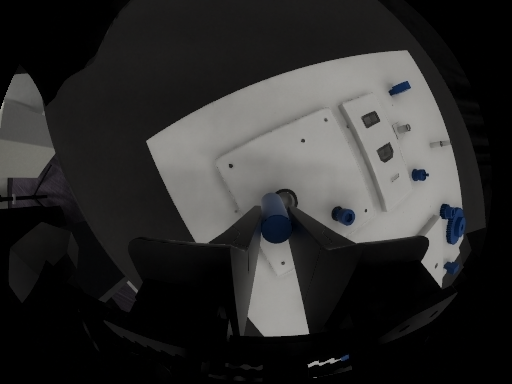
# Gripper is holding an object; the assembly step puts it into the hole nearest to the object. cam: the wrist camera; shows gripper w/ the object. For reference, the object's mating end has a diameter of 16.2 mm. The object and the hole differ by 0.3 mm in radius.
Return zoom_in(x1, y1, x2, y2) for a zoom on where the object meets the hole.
zoom_in(240, 160, 340, 260)
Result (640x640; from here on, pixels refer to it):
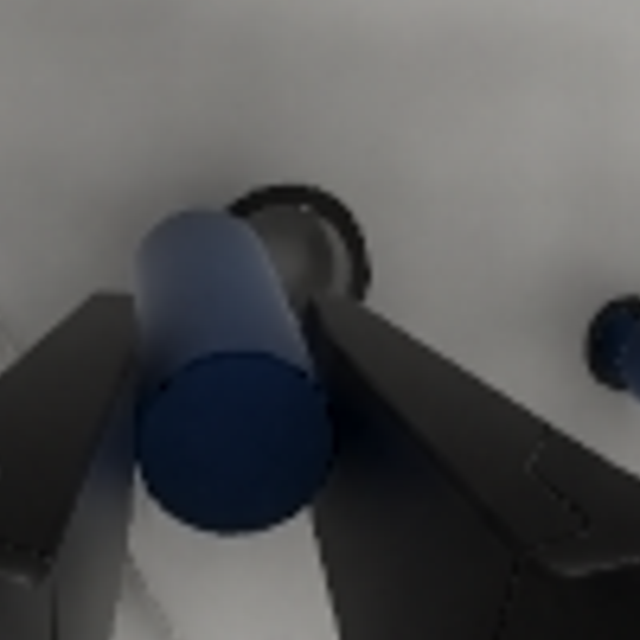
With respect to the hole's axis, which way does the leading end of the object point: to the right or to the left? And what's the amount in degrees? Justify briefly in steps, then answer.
Leading end at (200, 273)
30 mm back along its center line: (219, 359)
If it were straight, that would be at (253, 306)
The difference has a component of 32.3 px to the left
At about 10.46 px/mm, that's 32.3 / 10.46 = 3.1 mm
Its tail end leans asin(3.1 / 30) = 6° that way, so its leading end points to the right
Answer: 6° right
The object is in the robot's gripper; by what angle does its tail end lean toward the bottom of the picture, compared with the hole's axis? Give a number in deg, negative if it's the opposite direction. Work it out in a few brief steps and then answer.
Leading end at (200, 273)
30 mm back along its center line: (219, 359)
If it were straight, that would be at (253, 306)
The difference has a component of 53.3 px toward the bottom of the picture
At about 10.54 px/mm, that's 53.3 / 10.54 = 5.1 mm
Its tail end leans asin(5.1 / 30) = 10° that way, so its leading end points toward the top of the picture
Answer: +10
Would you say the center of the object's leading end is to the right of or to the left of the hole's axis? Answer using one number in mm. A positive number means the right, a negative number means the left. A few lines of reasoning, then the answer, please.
Leading end at (200, 273), hole at (284, 274)
Gap along the axis ≈ 3.3 mm
Pushed straight in, it lands at (196, 270)
Its miss has a component of 88.6 px to the left
Scale that way ≈ 8.04 px/mm
Offset = 88.6 / 8.04 = 11.0 mm
Answer: -11.0
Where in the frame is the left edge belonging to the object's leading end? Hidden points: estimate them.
(132, 272)
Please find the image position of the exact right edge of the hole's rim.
(352, 273)
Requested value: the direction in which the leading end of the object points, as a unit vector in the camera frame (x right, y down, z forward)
[0.02, -0.21, 0.98]
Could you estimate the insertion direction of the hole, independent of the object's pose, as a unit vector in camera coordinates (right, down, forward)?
[-0.08, -0.05, 1.00]
